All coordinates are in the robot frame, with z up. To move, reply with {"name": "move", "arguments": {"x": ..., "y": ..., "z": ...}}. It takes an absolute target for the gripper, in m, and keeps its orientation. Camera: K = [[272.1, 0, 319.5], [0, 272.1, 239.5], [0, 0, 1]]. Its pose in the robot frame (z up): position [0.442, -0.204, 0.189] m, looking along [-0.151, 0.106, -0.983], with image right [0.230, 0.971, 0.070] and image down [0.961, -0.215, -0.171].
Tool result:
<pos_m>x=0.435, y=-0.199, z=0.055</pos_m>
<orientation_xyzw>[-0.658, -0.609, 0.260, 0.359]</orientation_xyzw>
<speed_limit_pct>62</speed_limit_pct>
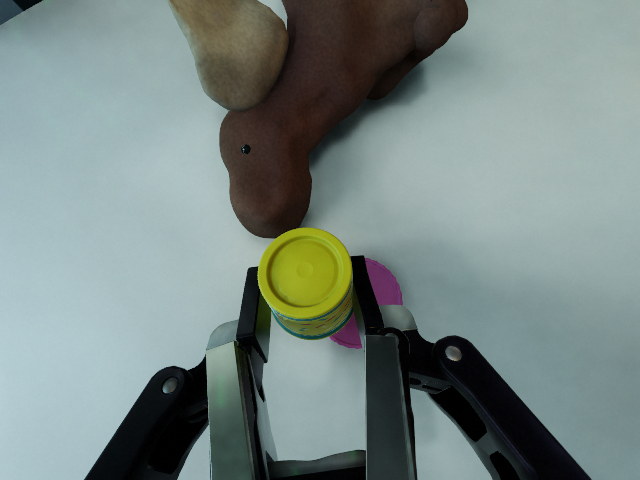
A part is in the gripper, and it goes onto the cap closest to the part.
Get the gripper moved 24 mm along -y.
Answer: {"name": "move", "arguments": {"x": 0.435, "y": -0.223, "z": 0.055}}
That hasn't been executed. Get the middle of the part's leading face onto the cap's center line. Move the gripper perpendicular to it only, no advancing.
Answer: {"name": "move", "arguments": {"x": 0.445, "y": -0.174, "z": 0.055}}
